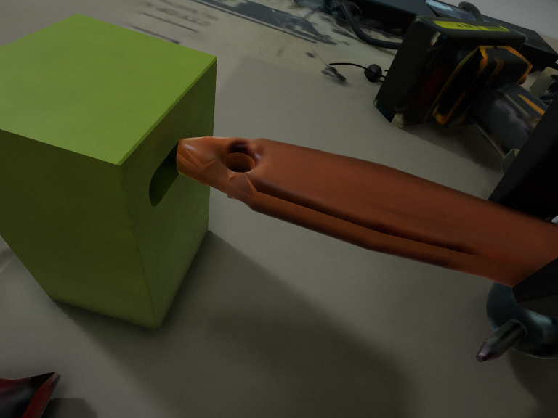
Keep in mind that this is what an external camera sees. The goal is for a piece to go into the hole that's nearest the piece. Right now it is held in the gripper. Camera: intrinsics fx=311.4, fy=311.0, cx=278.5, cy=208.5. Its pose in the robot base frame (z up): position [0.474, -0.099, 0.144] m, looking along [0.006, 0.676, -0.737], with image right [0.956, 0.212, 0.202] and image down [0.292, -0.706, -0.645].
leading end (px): (176, 148)
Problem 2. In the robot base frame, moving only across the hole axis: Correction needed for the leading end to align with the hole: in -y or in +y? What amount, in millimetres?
2 mm +y
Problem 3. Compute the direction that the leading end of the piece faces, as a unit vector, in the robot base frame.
[-1.00, 0.00, -0.01]
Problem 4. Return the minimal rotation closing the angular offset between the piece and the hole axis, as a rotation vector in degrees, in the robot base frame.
[0, 1, 0]
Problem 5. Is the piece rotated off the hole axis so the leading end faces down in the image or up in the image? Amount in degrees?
0°
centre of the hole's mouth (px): (169, 171)
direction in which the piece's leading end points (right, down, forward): [-0.96, -0.29, 0.00]
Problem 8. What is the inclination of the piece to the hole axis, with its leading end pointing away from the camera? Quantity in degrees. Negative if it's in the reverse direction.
0
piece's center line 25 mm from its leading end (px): (267, 175)
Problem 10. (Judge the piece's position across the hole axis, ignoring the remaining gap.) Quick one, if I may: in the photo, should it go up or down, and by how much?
Down, 7 mm
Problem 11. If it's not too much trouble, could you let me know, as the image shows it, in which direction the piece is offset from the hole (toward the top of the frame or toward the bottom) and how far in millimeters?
Toward the top of the frame, 7 mm
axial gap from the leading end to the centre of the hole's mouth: 3 mm
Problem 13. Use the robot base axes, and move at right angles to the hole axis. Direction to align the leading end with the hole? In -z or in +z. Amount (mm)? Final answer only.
11 mm -z
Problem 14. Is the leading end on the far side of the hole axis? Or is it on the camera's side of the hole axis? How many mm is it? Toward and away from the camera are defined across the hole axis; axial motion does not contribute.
9 mm to the camera's side
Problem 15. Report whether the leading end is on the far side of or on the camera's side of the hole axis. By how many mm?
9 mm to the camera's side
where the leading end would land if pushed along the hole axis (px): (163, 144)
